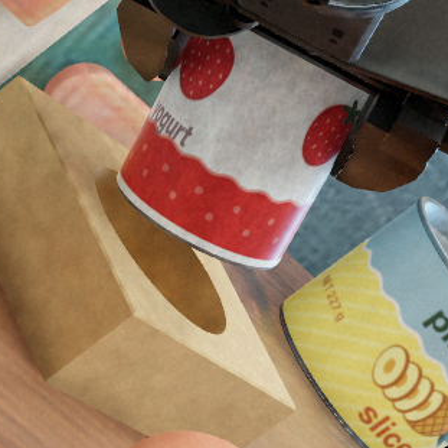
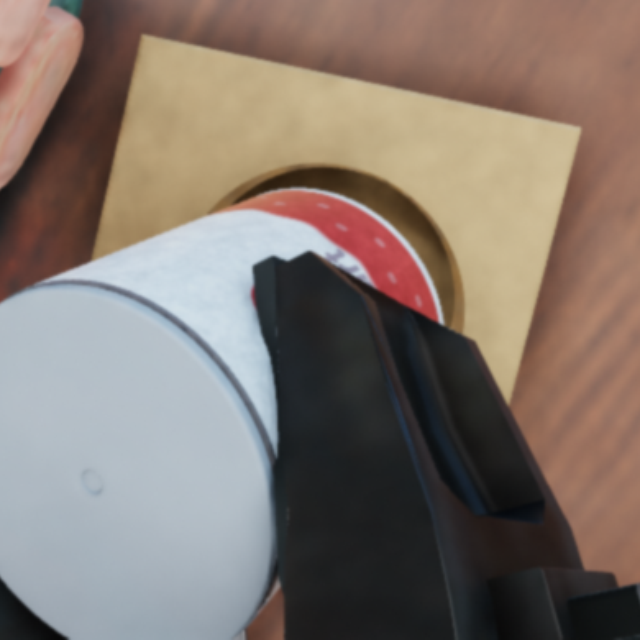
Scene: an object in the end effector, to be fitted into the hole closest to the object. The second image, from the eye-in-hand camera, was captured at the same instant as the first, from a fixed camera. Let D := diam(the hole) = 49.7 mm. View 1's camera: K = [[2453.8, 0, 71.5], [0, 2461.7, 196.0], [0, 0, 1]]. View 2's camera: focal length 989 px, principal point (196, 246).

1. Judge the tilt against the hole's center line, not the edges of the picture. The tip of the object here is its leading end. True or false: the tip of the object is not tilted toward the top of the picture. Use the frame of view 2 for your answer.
False

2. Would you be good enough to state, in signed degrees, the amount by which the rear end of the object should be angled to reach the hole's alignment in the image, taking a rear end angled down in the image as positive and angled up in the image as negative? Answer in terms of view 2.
-11°

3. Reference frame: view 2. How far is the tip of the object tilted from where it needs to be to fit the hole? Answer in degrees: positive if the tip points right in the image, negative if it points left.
+20°

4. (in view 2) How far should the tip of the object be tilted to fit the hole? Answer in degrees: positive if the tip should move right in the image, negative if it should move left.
-20°

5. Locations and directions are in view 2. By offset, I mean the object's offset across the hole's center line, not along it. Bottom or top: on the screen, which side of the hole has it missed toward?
bottom

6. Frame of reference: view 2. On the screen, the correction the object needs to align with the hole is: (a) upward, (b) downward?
(a) upward
